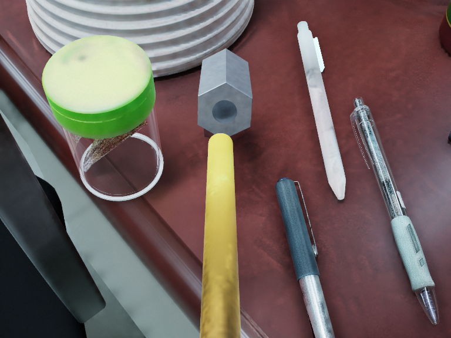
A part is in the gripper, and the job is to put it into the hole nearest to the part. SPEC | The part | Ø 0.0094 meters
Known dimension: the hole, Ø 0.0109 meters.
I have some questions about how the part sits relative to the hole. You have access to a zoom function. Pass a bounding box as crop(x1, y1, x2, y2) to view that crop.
crop(140, 70, 280, 210)
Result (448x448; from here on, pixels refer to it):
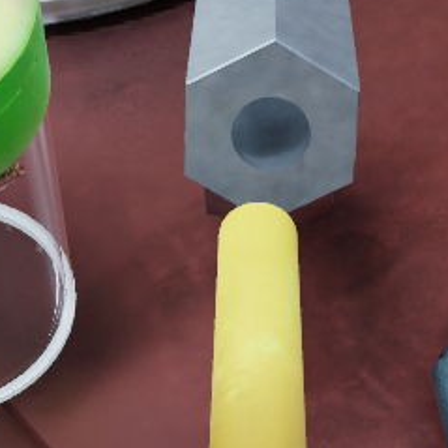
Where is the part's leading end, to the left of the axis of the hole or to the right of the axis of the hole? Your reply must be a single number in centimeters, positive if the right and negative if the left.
-0.2
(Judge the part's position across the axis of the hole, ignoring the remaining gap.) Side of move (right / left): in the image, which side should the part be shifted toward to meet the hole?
Right
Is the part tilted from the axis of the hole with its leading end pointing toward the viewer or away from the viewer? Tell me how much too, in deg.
Toward, 1°
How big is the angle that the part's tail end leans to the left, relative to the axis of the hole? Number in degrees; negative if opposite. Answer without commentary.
0
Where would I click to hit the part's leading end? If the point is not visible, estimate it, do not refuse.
(258,237)
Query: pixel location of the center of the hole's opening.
(270,134)
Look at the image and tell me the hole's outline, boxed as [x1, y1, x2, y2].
[231, 97, 310, 170]
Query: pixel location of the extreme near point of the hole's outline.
(271,96)
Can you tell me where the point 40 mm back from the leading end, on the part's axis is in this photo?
(257,421)
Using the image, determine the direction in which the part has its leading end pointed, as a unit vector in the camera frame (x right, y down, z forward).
[-0.01, -0.50, 0.87]
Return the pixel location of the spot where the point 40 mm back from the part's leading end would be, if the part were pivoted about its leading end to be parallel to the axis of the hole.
(255,413)
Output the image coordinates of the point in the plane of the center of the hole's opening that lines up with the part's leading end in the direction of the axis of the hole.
(259,134)
